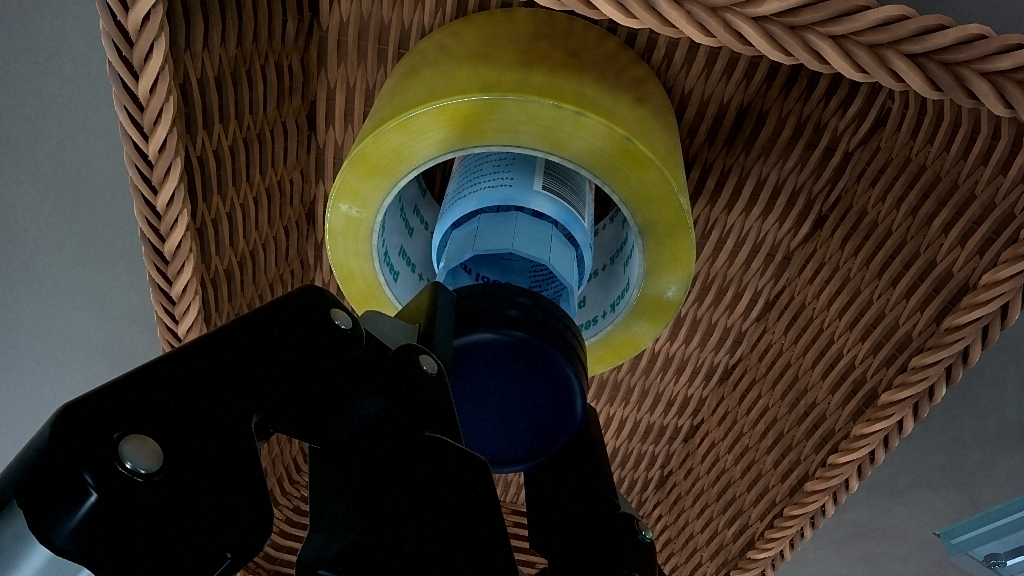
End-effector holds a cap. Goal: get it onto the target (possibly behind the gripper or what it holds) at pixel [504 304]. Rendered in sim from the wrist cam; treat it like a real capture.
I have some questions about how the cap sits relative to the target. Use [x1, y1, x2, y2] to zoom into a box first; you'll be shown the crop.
[390, 210, 680, 500]
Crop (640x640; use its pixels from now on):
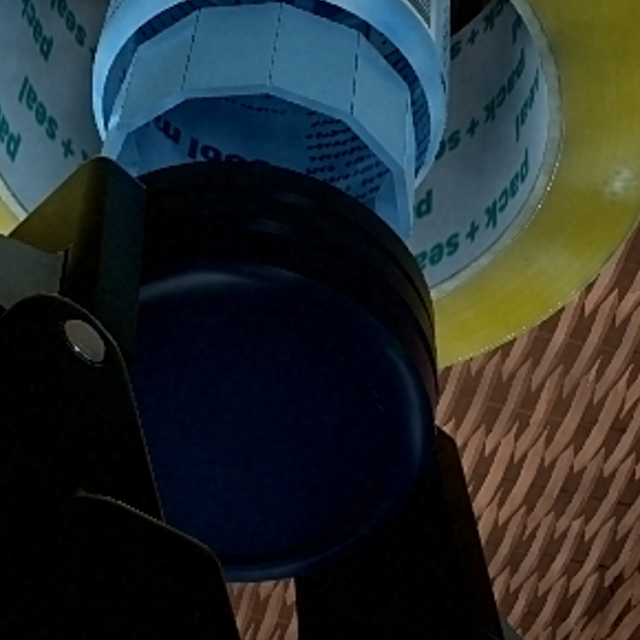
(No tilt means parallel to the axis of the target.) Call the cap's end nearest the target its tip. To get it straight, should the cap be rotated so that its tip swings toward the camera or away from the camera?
Toward the camera
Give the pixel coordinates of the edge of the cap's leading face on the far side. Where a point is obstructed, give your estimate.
[214, 467]
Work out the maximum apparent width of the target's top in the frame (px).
317 px
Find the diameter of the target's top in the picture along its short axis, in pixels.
232 px
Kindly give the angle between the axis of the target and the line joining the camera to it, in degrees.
43°
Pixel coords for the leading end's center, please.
[236, 323]
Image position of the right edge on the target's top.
[411, 234]
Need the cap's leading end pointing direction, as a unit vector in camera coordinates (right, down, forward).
[0.08, -0.54, 0.84]
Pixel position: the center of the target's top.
[252, 209]
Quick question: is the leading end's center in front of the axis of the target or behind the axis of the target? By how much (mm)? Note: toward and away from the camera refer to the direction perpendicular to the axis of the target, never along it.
behind, 0.1 mm
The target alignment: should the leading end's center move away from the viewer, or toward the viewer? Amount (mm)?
toward, 0.1 mm
